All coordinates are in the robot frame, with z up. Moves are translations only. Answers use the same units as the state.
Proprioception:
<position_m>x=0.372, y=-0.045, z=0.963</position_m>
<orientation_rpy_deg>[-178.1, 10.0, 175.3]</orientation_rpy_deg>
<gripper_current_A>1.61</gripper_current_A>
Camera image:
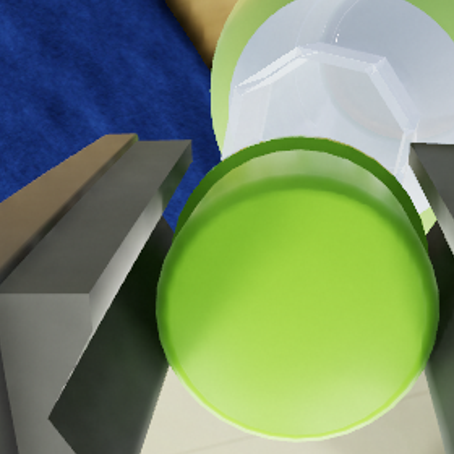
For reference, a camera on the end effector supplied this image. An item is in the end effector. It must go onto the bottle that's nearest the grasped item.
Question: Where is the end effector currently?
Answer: x=0.372, y=-0.045, z=0.963
